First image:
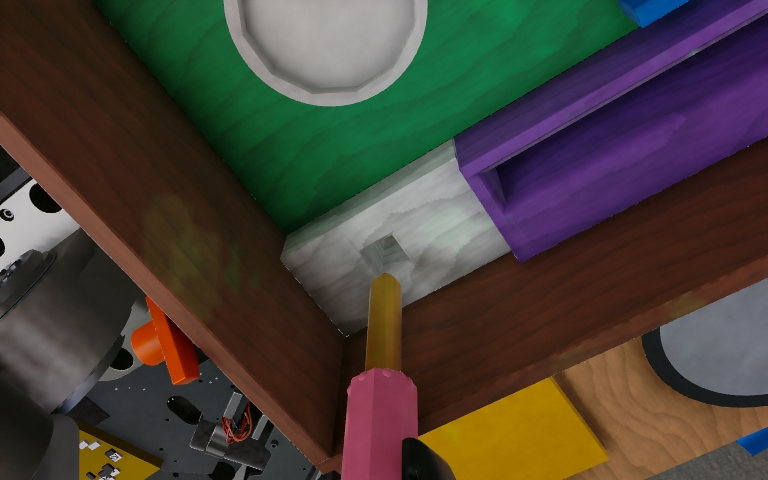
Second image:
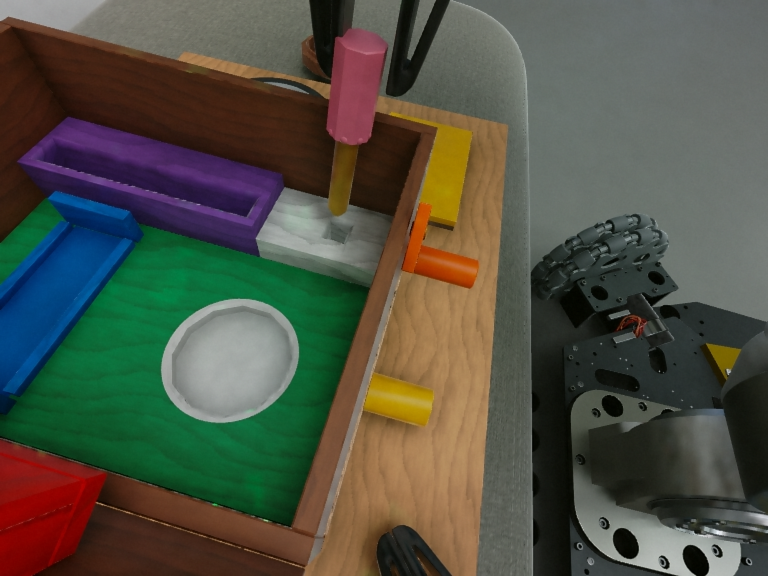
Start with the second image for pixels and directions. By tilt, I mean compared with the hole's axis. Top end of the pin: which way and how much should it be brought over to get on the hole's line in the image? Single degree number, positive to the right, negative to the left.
-6°
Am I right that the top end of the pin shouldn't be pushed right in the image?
Yes
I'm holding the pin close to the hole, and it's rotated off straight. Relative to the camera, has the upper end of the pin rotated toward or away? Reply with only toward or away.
away
